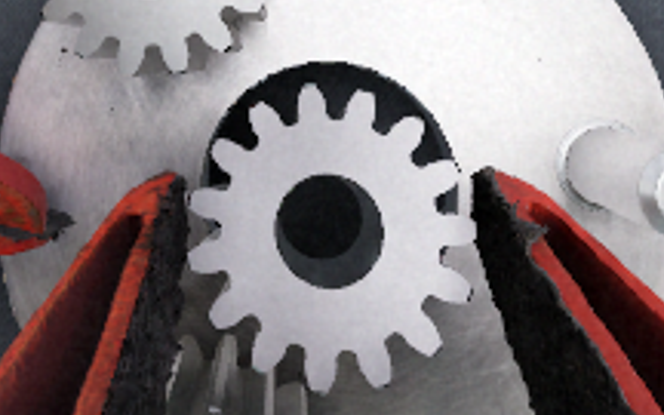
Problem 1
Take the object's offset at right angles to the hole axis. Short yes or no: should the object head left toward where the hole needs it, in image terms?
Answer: No
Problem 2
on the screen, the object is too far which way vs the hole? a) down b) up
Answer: a
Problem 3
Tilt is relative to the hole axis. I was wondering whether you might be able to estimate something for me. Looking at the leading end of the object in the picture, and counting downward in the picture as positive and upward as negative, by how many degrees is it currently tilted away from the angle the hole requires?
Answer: +10.4°
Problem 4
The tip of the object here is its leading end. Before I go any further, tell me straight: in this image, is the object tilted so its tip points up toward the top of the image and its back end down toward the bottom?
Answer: No
